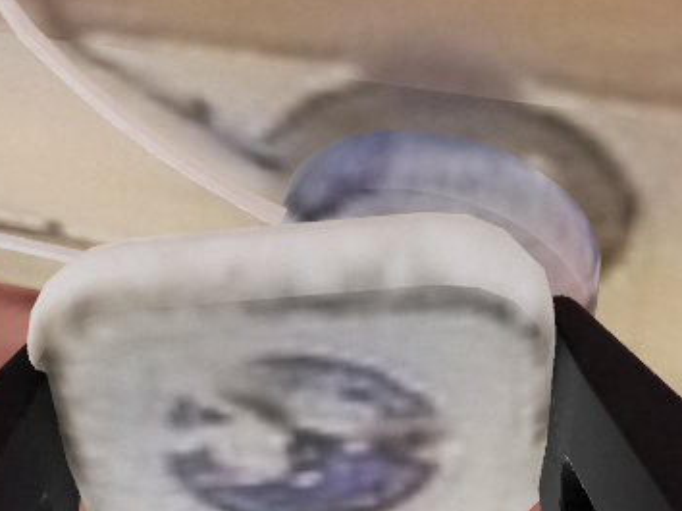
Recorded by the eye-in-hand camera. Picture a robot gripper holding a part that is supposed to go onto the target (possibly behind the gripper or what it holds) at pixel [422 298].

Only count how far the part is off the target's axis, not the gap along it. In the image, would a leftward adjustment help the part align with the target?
No
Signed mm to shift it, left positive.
-10 mm
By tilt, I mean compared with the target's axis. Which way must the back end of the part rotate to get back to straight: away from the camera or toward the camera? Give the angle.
Away from the camera, 12°
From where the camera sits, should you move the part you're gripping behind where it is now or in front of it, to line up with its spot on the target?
Behind
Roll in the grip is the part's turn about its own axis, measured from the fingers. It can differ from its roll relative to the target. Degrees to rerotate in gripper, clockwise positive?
+6°
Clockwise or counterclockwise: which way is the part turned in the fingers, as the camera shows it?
counterclockwise
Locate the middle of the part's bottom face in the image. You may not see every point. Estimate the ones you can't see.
(303, 350)
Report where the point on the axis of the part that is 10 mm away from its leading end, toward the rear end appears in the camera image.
(302, 439)
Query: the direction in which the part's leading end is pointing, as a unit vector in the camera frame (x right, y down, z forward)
[-0.02, -0.60, 0.80]
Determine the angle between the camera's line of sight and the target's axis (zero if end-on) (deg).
58
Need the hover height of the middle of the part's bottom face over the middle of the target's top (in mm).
13
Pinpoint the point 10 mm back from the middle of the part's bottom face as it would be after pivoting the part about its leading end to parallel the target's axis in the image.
(274, 446)
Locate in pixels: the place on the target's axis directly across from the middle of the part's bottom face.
(396, 407)
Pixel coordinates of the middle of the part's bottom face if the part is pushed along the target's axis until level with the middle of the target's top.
(337, 241)
